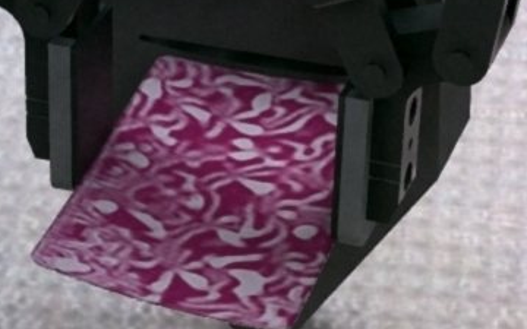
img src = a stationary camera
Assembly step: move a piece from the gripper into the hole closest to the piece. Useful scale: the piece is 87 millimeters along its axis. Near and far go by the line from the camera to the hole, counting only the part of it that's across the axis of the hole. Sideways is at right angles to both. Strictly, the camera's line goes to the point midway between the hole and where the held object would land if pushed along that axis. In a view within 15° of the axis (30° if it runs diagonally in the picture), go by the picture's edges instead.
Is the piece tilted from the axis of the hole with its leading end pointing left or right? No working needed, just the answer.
left
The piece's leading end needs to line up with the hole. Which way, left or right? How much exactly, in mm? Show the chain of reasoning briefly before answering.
Leading end at (278, 73), hole at (257, 59)
Gap along the axis ≈ 3.2 mm
Pushed straight in, it lands at (282, 66)
Its miss has a component of 24.6 px right
Scale that way ≈ 4.33 px/mm
Offset = 24.6 / 4.33 = 5.7 mm
Final answer: left, 5.7 mm
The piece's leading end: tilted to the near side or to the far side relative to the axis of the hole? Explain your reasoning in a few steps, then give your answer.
If it were straight, the piece would be seen about 34° from end-on
It's seen about 39° from end-on
Its rear end leans 39 - 34 = 5° to the far side, so its leading end points to the near side
Final answer: near side
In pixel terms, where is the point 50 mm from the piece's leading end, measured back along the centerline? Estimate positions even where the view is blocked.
(212, 200)
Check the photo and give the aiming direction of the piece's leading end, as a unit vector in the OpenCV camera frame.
[0.26, -0.59, 0.76]
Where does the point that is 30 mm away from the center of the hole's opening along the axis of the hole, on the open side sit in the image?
(216, 122)
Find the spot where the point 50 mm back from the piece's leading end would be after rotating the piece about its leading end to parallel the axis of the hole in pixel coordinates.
(209, 181)
